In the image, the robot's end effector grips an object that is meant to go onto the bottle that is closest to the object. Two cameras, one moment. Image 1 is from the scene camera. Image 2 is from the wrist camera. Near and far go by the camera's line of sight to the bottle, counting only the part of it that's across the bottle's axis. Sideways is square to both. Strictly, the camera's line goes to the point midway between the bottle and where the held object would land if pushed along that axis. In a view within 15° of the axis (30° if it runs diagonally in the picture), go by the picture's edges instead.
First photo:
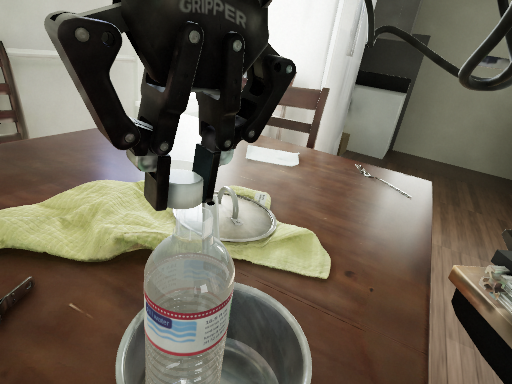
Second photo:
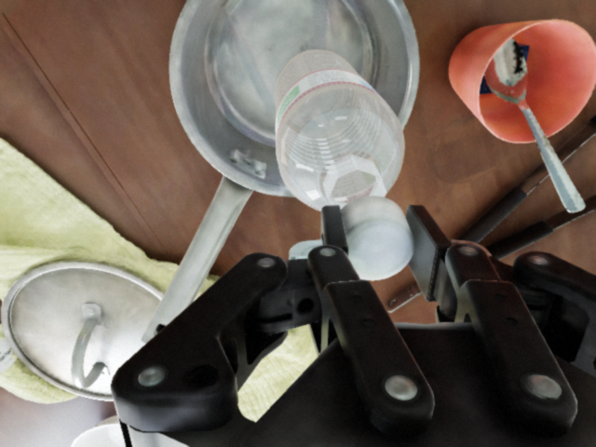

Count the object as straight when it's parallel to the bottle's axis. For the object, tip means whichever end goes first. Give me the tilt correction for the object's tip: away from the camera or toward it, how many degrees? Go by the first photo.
Away from the camera, 3°
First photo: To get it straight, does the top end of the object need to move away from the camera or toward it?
Toward
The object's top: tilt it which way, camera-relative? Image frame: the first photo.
Toward the camera.
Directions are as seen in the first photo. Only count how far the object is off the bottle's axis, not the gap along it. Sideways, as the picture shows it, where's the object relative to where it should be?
Too far left
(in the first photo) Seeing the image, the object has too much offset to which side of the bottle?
The left
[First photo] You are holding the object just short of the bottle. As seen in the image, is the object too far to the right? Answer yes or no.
No
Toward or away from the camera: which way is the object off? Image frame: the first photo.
Away from the camera
